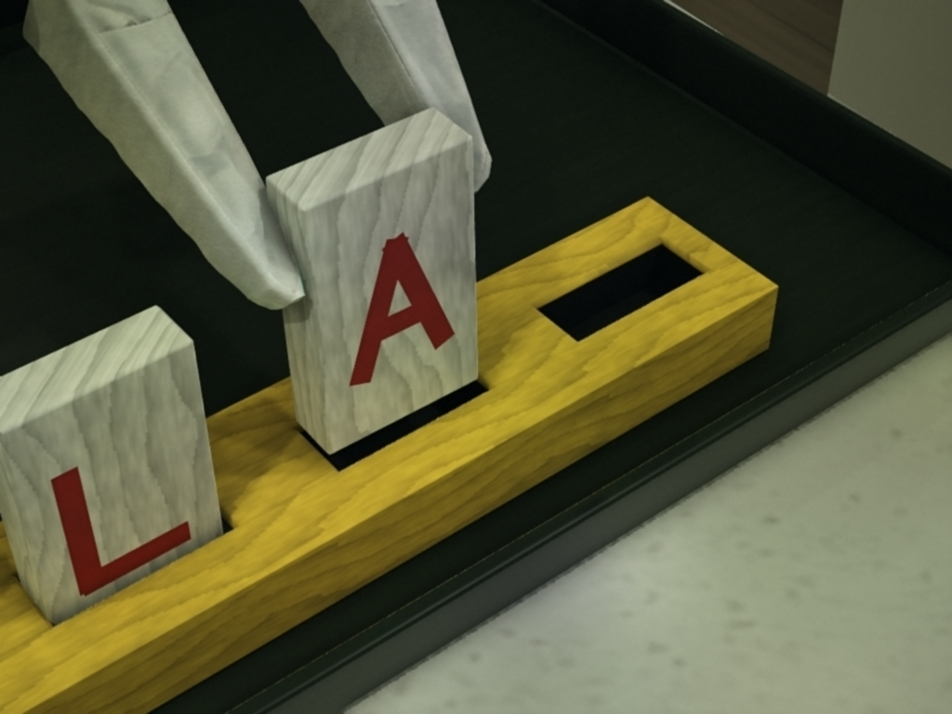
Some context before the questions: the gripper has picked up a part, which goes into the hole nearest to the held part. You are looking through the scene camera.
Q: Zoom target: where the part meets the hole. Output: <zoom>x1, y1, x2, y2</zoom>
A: <zoom>90, 50, 620, 580</zoom>
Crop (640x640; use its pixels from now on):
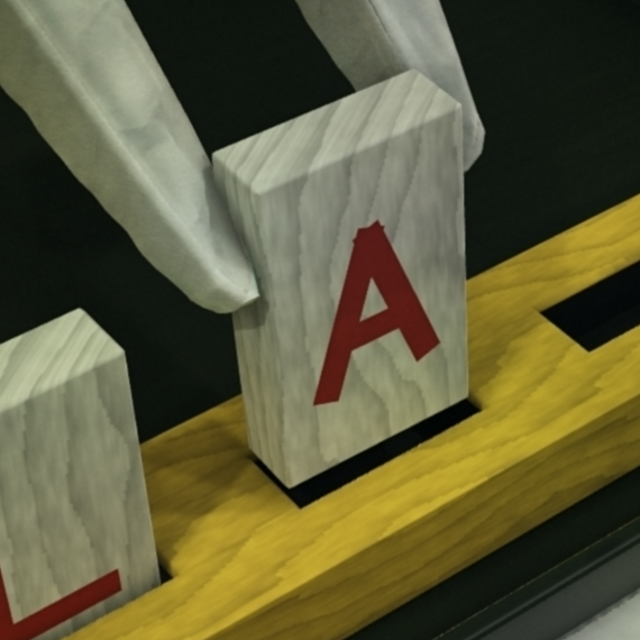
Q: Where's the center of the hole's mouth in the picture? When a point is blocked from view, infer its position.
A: (368, 431)
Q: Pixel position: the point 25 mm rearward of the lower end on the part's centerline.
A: (351, 300)
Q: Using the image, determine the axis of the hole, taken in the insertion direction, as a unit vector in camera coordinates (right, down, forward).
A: [0.00, 0.74, 0.67]
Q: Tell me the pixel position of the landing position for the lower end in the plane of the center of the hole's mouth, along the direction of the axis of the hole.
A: (361, 443)
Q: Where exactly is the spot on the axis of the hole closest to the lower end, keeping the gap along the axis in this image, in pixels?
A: (367, 411)
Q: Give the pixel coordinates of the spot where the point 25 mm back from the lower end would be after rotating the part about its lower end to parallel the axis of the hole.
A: (354, 300)
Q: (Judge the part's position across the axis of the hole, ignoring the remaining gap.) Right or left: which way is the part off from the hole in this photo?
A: It's off to the left.
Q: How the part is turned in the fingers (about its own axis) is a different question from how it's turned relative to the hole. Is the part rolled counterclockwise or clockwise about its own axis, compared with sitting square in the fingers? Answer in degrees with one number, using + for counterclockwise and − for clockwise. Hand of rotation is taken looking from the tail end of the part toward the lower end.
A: -0.4
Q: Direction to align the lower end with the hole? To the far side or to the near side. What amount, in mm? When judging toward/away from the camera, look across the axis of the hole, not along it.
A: far side, 3 mm
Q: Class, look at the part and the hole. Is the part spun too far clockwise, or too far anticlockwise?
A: clockwise
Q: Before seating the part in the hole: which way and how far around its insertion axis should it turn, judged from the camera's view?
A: counterclockwise 1.9°
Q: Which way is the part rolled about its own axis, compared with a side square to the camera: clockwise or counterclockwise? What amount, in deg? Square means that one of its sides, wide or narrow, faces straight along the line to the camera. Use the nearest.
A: counterclockwise, 31.1°
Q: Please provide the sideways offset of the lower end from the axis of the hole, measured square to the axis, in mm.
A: 3 mm
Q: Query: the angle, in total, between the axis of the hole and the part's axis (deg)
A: 1.0°
